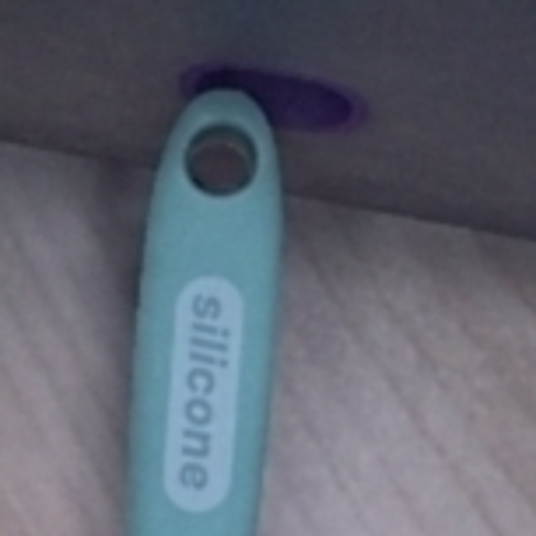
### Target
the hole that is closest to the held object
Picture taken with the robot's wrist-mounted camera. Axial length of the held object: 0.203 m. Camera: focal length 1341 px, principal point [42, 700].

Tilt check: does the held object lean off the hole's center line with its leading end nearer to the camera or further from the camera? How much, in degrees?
4° nearer
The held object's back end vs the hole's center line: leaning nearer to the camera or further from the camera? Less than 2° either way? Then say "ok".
further
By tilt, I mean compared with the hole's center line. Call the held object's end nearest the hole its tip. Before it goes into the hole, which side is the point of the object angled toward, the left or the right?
It's angled toward the left.
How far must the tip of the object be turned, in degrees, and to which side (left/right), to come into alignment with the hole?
8 degrees, right
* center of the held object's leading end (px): [225, 93]
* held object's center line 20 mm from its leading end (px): [210, 284]
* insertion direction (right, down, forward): [0.21, -0.98, 0.02]
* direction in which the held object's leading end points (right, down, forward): [0.07, -1.00, -0.04]
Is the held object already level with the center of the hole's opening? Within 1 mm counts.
yes
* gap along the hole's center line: 0.0004 m
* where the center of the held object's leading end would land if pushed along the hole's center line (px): [225, 89]
